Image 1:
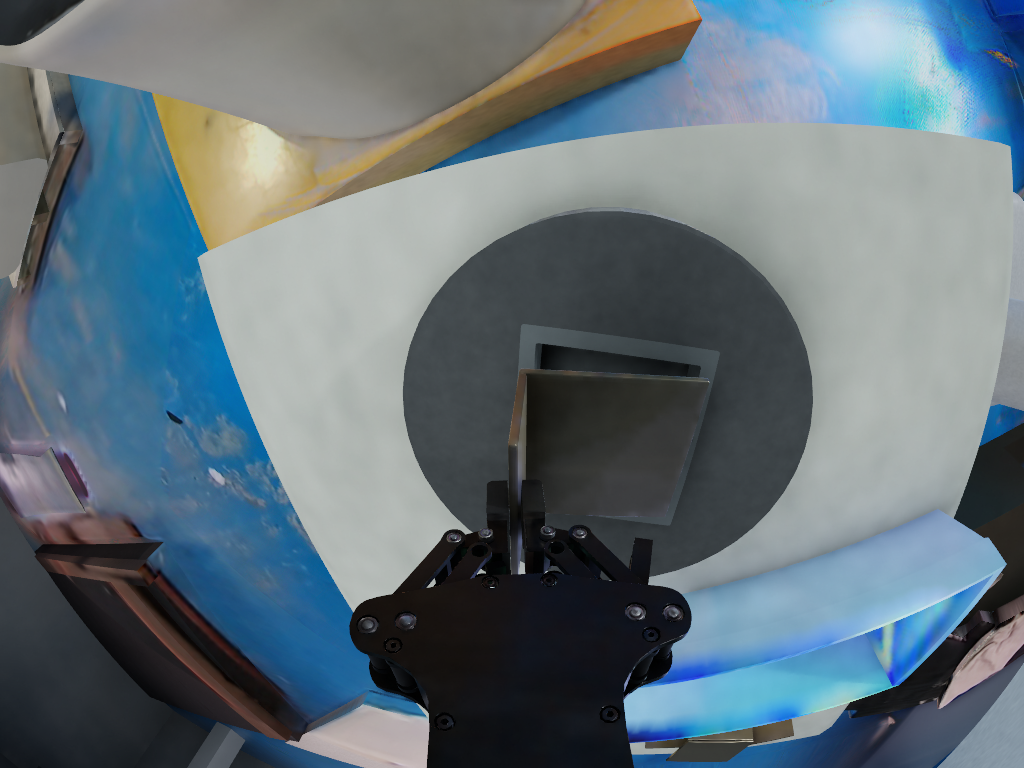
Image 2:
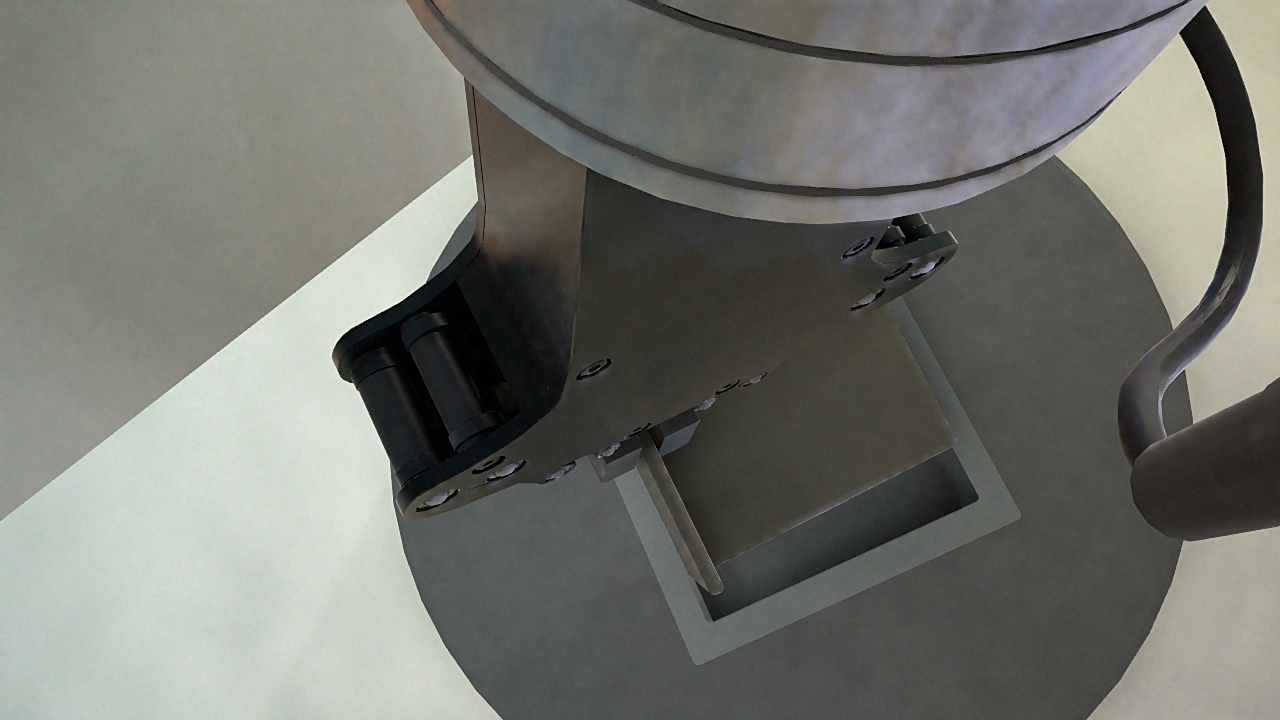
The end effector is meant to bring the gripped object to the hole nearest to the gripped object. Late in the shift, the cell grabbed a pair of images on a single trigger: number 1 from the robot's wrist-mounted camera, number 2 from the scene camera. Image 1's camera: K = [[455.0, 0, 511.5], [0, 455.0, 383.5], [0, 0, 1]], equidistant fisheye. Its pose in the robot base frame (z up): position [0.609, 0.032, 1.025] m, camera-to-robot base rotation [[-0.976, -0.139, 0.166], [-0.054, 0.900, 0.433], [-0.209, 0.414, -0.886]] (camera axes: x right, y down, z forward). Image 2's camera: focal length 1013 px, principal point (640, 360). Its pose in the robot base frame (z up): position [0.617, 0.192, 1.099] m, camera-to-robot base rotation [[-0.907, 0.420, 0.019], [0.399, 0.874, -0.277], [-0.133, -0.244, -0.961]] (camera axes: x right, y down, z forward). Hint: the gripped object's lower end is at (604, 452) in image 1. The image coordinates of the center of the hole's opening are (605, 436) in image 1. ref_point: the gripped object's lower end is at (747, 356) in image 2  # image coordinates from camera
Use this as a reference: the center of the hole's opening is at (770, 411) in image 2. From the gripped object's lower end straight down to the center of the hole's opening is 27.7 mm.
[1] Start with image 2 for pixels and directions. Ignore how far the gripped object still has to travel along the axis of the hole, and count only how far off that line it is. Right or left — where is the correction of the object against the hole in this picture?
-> Right
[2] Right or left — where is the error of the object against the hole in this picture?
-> Left
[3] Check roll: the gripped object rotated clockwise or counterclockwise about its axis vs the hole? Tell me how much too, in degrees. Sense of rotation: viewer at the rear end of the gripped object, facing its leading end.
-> 2° counterclockwise
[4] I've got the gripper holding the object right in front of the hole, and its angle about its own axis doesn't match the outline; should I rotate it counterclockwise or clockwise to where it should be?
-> Rotate it 2° clockwise.
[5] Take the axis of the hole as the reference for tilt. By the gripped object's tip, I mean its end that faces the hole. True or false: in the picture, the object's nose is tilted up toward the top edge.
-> True
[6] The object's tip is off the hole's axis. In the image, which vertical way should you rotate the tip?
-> Down
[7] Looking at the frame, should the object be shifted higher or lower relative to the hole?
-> Lower
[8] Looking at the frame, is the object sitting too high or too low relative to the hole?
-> Too high
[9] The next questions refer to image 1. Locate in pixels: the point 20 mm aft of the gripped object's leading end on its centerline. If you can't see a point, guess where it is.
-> (606, 488)
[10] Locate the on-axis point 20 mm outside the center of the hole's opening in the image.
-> (604, 460)
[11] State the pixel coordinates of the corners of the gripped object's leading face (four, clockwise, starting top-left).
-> (519, 367), (708, 377), (664, 513), (519, 507)
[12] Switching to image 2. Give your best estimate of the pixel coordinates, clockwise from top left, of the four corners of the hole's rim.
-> (578, 330), (827, 215), (980, 499), (707, 624)
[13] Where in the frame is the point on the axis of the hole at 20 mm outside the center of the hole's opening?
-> (769, 395)
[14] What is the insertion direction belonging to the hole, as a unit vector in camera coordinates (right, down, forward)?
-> [0.13, 0.24, 0.96]
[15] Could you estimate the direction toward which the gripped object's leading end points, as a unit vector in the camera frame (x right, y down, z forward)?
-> [-0.05, 0.12, 0.99]
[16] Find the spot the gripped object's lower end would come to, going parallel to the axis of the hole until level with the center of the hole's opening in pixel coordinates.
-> (750, 382)
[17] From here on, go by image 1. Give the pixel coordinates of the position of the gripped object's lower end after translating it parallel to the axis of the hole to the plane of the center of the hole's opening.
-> (606, 419)
